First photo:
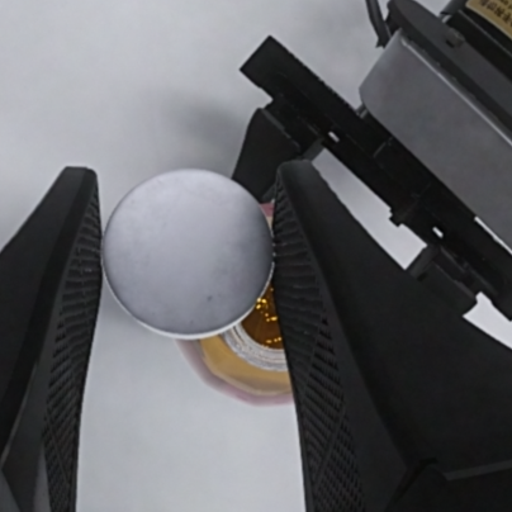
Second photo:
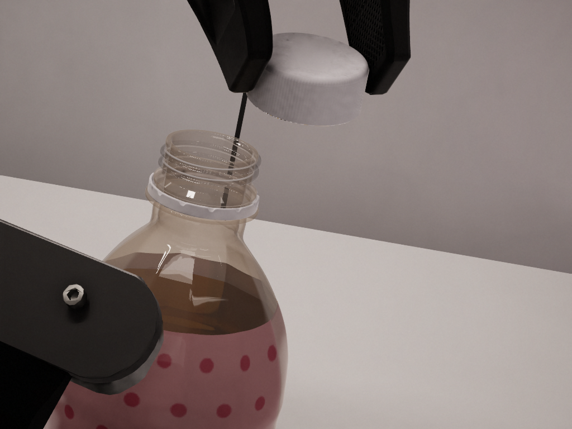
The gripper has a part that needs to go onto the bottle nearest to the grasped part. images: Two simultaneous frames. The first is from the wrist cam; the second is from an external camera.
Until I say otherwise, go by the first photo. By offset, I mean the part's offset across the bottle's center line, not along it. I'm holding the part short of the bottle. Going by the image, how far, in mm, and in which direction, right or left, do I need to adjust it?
18.2 mm, right
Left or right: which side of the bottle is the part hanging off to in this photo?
left
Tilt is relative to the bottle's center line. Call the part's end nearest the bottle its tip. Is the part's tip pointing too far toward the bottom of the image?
Yes
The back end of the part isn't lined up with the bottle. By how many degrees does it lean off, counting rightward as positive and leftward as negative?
+4°
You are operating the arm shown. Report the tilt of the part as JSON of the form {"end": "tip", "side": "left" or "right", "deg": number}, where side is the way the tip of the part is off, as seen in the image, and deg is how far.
{"end": "tip", "side": "left", "deg": 4}
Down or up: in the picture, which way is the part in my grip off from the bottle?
up
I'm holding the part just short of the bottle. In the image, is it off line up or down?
up
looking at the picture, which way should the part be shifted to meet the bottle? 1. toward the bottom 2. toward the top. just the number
1
